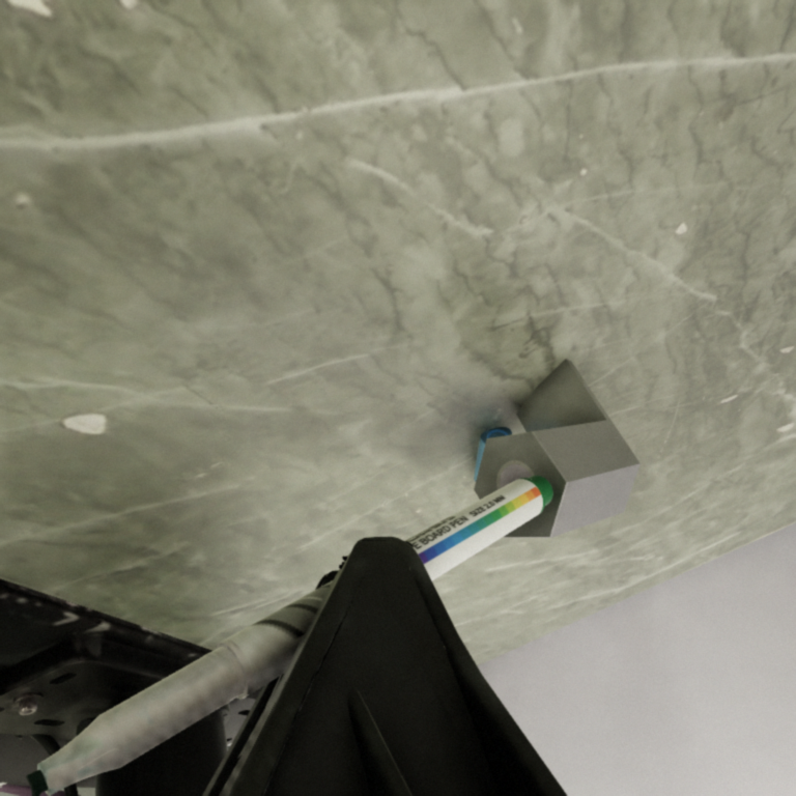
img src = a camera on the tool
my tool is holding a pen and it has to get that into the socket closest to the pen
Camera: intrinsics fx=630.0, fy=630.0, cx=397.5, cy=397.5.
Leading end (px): [539, 489]
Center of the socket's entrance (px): [516, 486]
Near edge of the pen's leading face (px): [552, 486]
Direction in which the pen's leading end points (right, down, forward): [0.68, -0.20, 0.70]
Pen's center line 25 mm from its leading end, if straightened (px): [481, 504]
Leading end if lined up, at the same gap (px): [512, 487]
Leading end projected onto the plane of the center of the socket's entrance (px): [543, 488]

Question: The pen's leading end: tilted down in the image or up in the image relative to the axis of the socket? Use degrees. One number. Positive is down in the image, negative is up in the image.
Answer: -9

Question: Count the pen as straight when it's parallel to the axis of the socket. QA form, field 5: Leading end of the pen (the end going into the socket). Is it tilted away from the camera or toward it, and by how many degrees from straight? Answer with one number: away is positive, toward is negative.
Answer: 2°

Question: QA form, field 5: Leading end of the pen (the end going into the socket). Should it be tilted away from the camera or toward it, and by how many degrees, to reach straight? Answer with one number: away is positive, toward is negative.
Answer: -2°

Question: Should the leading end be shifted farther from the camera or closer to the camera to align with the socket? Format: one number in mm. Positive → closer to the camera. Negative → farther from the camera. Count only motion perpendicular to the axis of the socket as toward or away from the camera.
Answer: -9.2

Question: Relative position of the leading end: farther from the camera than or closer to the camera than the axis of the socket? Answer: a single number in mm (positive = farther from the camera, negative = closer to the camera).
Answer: -9.2
